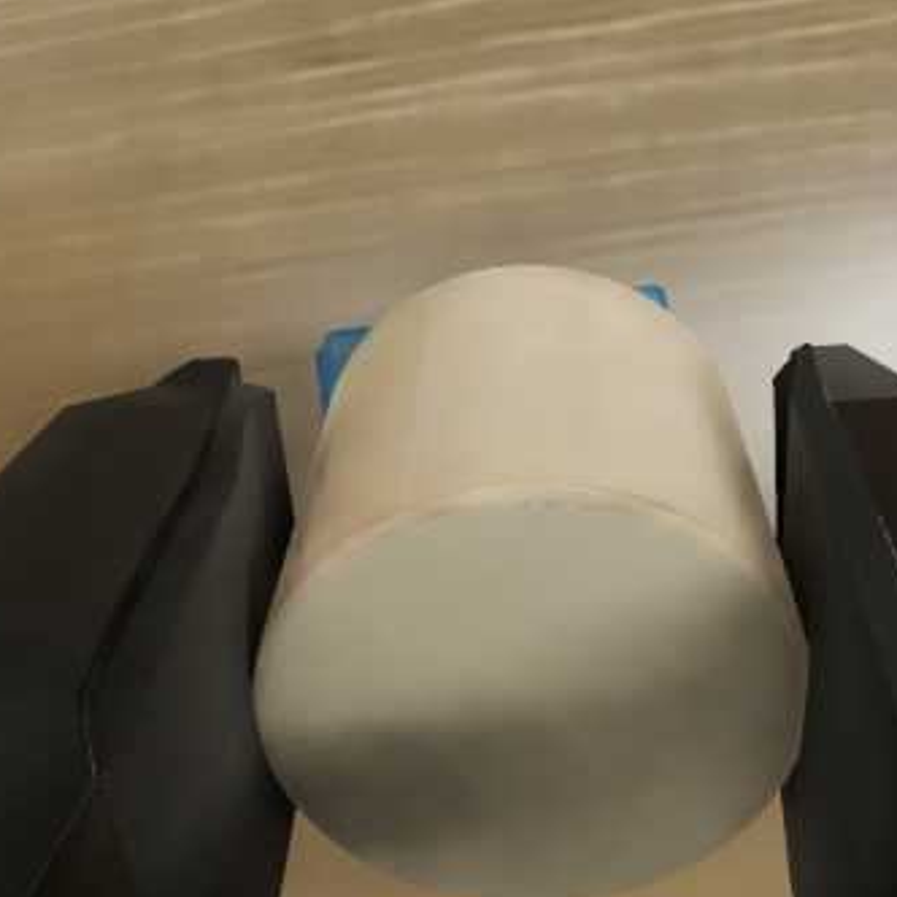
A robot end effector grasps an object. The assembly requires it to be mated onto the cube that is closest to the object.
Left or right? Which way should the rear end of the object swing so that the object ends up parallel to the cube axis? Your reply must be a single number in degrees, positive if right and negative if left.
+3

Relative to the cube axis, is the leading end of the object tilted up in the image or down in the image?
Up

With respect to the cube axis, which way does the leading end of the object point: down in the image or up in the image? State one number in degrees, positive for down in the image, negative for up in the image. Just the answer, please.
-26

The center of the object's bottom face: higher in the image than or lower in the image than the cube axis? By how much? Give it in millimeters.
3 mm higher

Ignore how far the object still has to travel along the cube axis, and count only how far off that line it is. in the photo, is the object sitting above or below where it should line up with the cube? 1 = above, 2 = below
1
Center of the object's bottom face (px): [531, 454]
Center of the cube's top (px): [516, 476]
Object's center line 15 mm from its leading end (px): [531, 576]
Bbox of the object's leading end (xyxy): [327, 262, 735, 619]
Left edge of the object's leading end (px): [325, 449]
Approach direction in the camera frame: [0.04, 0.10, 0.99]
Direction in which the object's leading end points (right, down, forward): [0.10, -0.35, 0.93]

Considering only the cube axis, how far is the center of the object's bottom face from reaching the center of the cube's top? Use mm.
Hard to tell from nearly end-on: probably 8 to 19 mm. A look from the side would settle it.
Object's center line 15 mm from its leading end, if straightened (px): [547, 470]
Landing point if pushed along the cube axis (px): [520, 444]
